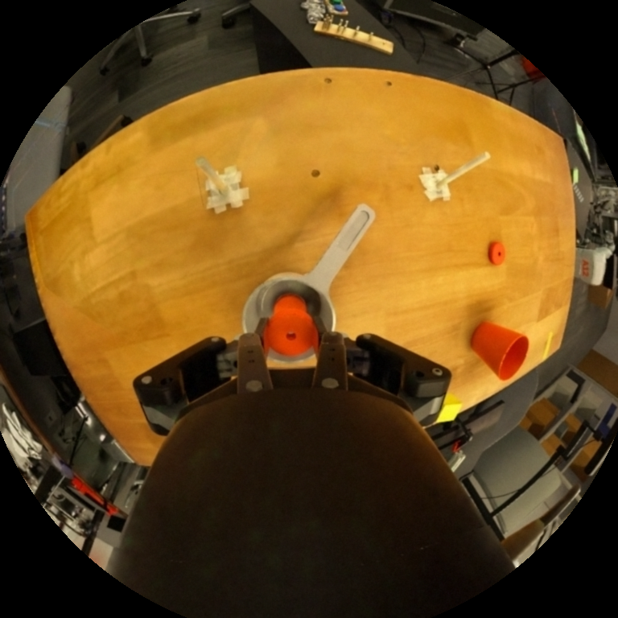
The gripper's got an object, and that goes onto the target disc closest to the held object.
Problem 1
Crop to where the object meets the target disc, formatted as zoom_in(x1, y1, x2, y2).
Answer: zoom_in(240, 240, 360, 360)
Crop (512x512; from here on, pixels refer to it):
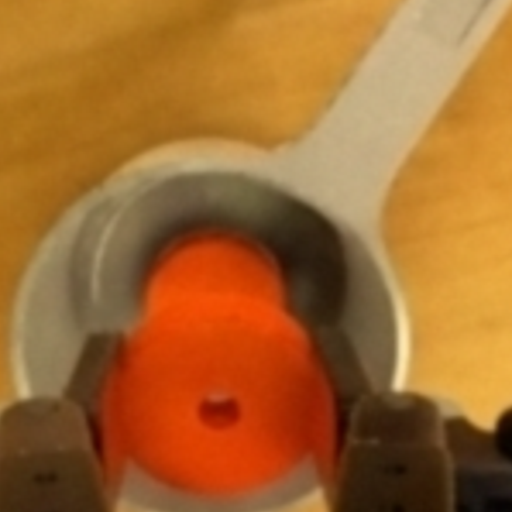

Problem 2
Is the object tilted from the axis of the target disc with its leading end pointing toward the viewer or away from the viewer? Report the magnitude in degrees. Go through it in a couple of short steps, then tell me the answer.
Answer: If it were straight, the object would be seen about 24° from end-on
It's seen about 30° from end-on
Its rear end leans 30 - 24 = 6° away from the viewer, so its leading end points toward the viewer
Final answer: 6° toward

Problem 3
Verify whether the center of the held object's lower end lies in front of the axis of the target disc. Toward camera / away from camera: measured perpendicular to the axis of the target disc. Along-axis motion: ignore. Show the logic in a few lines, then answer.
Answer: Leading end at [217, 383], target disc at [215, 304]
Gap along the axis ≈ 77.6 mm
Pushed straight on, it lands at [211, 259]
Its miss has a component of 45.5 px toward the viewer
Scale that way ≈ 3.72 px/mm
Offset = 45.5 / 3.72 = 12.2 mm
Final answer: yes

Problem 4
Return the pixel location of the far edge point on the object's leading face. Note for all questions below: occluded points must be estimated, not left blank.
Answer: [222, 467]

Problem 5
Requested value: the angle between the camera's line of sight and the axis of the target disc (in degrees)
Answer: 19
